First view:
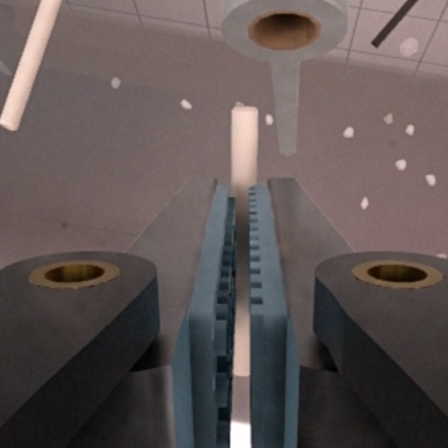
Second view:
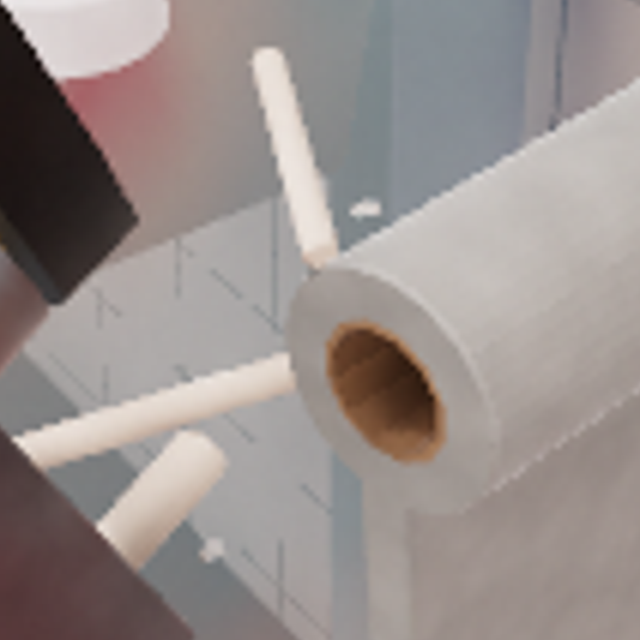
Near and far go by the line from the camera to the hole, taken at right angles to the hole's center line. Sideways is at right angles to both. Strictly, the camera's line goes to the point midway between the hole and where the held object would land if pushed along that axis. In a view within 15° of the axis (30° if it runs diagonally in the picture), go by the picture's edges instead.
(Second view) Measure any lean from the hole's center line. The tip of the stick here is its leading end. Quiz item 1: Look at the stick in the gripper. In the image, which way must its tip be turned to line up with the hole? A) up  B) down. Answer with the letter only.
B
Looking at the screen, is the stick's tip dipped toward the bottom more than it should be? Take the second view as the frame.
No
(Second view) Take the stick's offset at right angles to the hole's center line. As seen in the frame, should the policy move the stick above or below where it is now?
Below
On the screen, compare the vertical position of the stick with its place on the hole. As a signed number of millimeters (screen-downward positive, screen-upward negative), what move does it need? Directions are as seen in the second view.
+3.4 mm
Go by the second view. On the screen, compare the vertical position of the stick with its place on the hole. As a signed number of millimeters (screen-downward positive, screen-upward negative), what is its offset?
-3.4 mm
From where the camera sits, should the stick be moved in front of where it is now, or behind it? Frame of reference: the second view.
in front
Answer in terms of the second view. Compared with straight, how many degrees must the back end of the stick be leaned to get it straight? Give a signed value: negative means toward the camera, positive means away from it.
-21°
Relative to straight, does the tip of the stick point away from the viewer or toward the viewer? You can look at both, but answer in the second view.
toward
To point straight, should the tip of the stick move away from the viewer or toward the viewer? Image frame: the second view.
away
